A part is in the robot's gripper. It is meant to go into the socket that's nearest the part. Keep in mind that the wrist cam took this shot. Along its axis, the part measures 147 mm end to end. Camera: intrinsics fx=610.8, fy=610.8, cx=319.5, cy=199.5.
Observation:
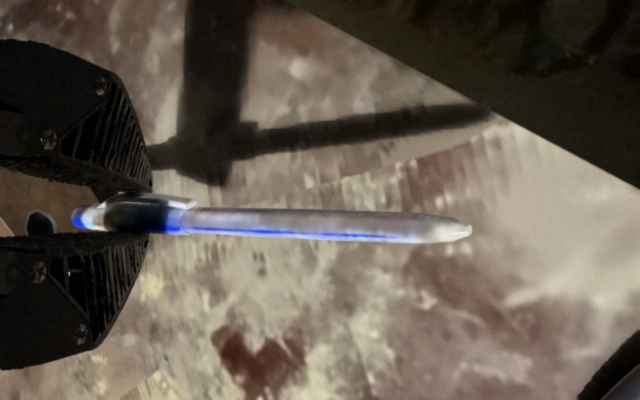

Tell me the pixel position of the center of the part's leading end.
[80, 215]

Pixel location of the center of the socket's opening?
[41, 227]

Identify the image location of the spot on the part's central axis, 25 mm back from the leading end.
[122, 217]

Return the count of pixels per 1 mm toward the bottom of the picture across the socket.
2.8

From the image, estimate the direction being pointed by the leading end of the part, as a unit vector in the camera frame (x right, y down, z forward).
[-0.79, -0.01, 0.61]

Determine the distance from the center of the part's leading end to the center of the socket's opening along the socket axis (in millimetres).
19.0 mm

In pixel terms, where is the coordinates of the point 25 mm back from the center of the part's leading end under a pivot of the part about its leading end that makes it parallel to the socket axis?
[127, 197]

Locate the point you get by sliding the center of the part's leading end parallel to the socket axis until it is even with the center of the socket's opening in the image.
[48, 228]

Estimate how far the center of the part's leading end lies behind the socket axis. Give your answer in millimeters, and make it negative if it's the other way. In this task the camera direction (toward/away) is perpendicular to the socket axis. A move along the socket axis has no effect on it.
2.6

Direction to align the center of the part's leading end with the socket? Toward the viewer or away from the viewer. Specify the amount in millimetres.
toward, 2.6 mm

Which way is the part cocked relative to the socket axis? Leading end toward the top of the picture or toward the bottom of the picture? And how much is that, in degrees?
up, 12.6°

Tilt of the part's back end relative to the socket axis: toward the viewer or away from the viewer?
toward

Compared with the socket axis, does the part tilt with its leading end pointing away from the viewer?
yes
